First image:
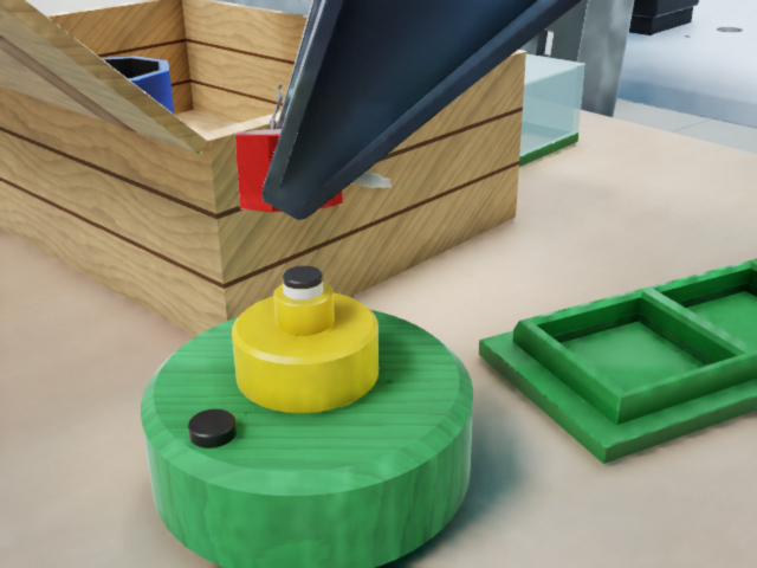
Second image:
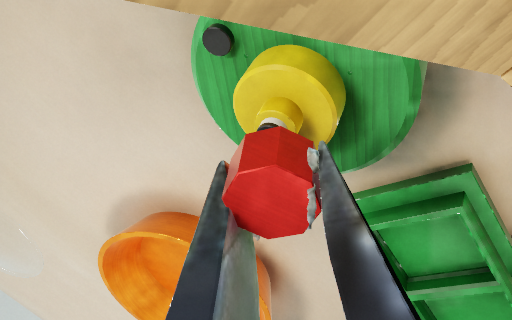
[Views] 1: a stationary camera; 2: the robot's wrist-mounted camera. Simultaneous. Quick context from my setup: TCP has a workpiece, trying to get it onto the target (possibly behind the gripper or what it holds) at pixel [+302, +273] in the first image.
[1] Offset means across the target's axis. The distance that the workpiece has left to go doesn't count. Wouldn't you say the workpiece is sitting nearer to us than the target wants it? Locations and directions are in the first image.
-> No
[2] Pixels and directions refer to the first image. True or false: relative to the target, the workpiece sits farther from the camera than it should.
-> True
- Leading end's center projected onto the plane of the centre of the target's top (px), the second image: (291, 133)
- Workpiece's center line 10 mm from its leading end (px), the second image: (273, 190)
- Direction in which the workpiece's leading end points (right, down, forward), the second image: [0.11, -0.61, 0.79]
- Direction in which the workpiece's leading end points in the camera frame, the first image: [0.03, 0.97, 0.22]
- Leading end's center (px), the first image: (290, 205)
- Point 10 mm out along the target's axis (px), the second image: (256, 162)
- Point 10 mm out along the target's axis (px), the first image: (299, 227)
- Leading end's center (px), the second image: (276, 162)
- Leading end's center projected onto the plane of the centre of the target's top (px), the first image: (293, 260)
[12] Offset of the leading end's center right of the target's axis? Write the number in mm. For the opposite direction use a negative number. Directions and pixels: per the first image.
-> -1.6
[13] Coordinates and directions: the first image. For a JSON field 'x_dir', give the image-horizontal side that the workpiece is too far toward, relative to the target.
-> left
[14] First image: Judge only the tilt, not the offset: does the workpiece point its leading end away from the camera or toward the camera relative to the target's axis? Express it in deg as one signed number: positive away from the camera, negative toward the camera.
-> -14
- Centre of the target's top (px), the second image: (269, 138)
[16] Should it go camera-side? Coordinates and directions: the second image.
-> No.
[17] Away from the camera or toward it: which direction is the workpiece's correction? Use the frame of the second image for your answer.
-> Away from the camera.
